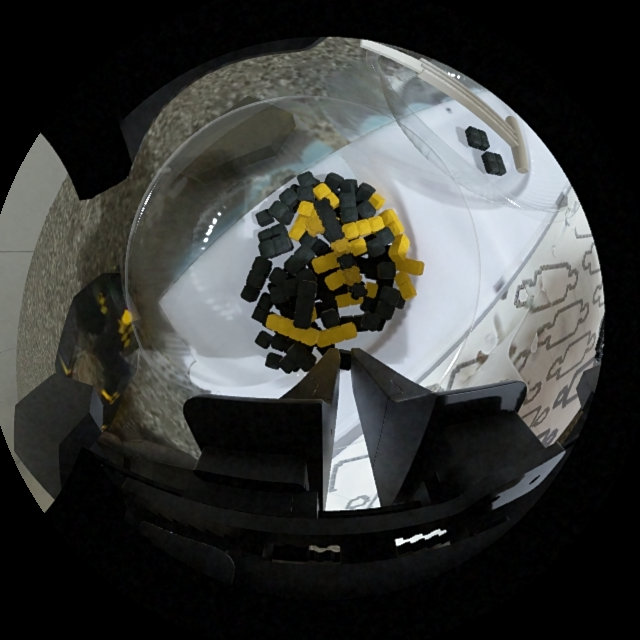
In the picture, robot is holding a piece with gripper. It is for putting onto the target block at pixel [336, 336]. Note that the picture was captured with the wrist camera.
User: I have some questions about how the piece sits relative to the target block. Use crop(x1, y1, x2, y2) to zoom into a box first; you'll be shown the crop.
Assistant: crop(290, 310, 390, 410)
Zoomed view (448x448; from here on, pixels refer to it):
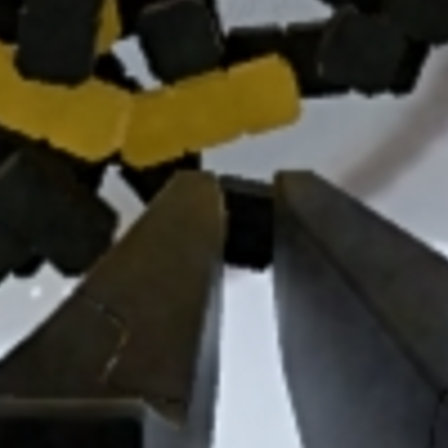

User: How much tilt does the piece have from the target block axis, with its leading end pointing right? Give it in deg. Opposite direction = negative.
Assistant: -2.7
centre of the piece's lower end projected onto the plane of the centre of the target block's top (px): (238,204)
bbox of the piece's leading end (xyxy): [194, 170, 284, 255]
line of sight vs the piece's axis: 18.1°
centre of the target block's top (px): (208,117)
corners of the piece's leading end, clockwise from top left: (211,170), (284,185), (267,255), (194,241)

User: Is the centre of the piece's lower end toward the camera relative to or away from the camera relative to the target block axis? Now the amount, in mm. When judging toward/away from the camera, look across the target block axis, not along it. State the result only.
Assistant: 10.5 mm away

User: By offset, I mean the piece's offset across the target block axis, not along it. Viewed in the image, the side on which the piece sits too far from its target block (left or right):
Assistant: Right

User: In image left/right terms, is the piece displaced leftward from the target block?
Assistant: No
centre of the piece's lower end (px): (239,213)

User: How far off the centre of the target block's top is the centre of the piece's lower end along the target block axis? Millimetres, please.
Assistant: Can't tell exactly from nearly end-on: about 1 to 14 mm. A side view would help.
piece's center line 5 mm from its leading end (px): (243,227)
